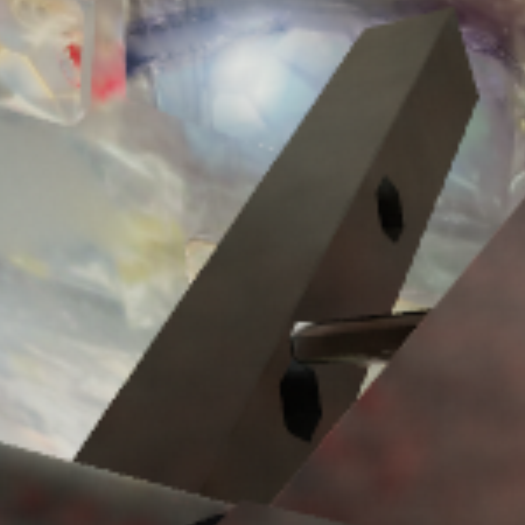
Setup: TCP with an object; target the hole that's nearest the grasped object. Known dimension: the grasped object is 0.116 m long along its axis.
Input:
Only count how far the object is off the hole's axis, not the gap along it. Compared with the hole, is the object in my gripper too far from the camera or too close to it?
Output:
It's too close to the camera.

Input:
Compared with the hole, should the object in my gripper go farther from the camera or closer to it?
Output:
It should go farther from the camera.

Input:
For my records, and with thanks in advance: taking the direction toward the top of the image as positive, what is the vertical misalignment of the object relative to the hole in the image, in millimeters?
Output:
+7 mm

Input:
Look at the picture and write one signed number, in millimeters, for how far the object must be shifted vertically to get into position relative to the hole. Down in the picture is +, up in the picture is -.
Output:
+7 mm
